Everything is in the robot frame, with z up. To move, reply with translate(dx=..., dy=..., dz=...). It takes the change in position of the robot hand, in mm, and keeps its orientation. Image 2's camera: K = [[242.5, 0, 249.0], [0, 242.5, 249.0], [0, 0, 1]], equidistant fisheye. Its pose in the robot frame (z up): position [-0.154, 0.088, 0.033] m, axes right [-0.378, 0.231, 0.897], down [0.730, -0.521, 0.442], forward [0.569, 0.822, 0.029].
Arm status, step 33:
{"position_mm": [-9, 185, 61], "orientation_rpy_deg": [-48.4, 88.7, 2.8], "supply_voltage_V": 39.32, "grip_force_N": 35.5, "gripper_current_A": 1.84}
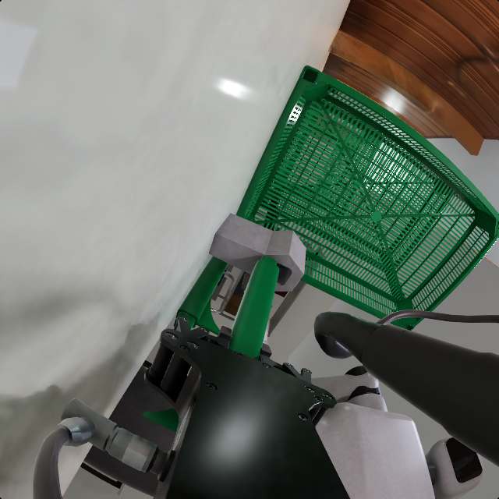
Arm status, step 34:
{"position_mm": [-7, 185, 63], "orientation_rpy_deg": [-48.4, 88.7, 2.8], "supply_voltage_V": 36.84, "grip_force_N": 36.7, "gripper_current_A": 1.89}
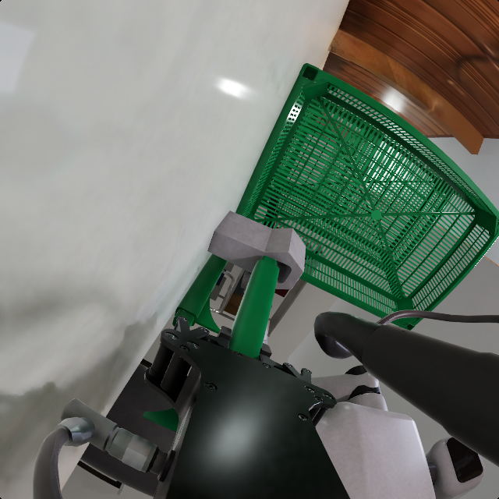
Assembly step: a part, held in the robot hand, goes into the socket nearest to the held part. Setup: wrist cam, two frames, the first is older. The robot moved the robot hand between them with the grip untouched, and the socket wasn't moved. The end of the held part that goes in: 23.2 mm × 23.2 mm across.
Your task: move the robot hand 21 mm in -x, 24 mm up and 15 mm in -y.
translate(dx=-21, dy=-15, dz=24)
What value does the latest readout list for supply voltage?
36.84 V
